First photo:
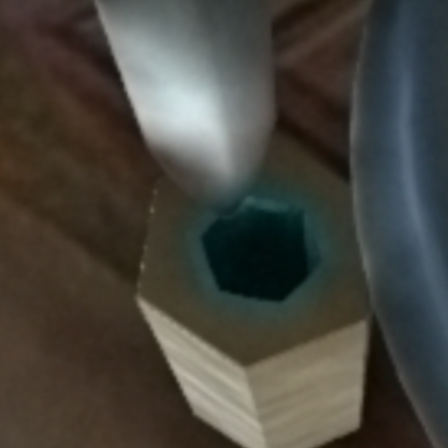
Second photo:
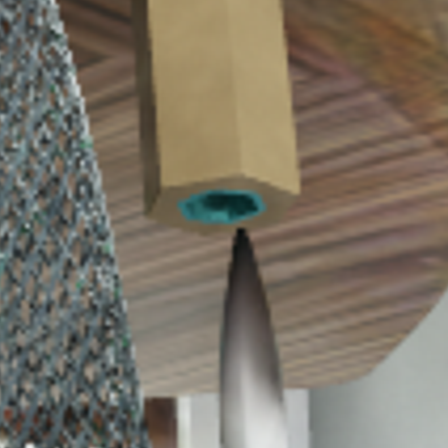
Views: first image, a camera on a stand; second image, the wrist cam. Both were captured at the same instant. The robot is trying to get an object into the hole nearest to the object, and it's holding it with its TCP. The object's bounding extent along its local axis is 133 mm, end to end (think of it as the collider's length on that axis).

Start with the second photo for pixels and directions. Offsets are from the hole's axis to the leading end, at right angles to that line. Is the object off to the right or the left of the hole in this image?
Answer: The right

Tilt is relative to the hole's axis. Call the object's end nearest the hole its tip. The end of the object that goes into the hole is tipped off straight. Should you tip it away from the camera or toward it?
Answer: toward

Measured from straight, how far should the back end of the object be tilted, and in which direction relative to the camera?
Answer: 5.5°, away from the camera

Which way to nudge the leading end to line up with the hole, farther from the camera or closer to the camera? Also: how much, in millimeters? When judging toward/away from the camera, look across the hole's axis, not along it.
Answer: 3.0 mm closer

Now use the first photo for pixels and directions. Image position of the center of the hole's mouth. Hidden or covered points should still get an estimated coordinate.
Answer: [261, 248]

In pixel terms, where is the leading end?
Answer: [225, 208]

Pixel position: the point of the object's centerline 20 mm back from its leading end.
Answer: [207, 122]

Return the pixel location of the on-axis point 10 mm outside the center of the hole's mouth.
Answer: [254, 203]

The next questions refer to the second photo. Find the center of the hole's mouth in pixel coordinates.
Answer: [221, 206]

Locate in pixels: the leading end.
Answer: [241, 230]

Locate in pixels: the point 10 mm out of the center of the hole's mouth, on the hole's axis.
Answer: [227, 278]

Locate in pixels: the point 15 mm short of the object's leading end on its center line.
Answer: [248, 335]

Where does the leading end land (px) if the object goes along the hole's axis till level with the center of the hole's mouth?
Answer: [239, 214]

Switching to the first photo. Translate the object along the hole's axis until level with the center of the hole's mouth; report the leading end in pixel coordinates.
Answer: [227, 218]
